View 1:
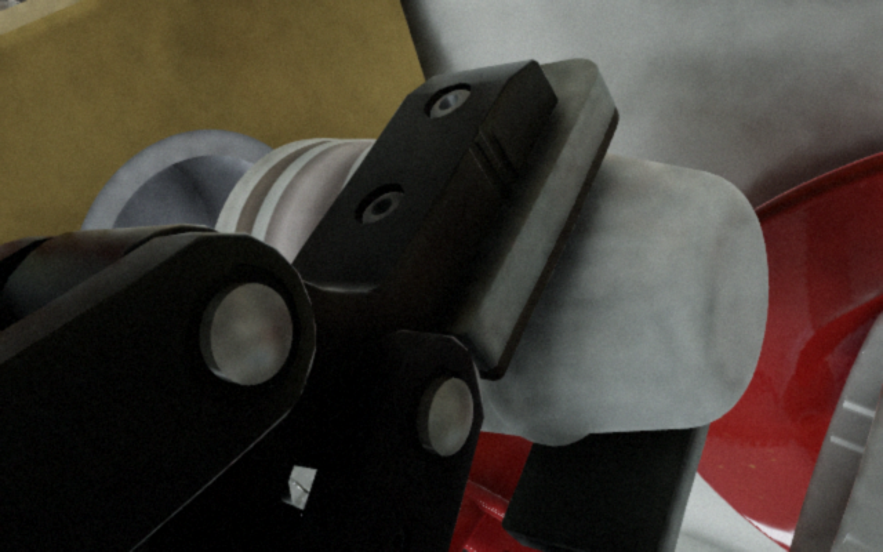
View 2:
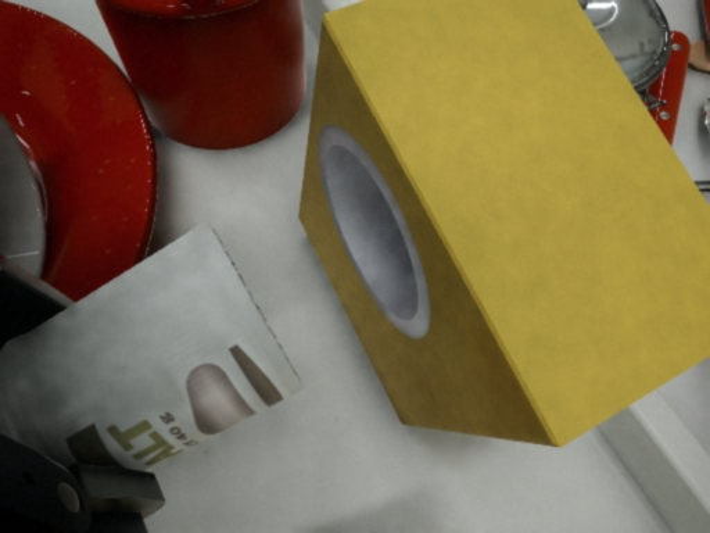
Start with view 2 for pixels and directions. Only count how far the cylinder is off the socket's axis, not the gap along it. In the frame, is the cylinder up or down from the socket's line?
It's down from the line in the frame.
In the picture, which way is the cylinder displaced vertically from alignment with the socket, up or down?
Down
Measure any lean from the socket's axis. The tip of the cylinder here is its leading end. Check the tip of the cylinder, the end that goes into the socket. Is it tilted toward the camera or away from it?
Toward the camera
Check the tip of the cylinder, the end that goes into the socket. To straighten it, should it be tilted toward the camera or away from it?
Away from it
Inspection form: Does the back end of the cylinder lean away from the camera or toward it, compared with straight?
The back end leans 3° away from the camera.
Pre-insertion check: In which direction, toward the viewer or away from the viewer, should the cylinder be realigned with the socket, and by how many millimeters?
Toward the viewer, 2.1 mm
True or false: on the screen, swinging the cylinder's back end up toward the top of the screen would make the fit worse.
False
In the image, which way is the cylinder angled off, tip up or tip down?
Tip up
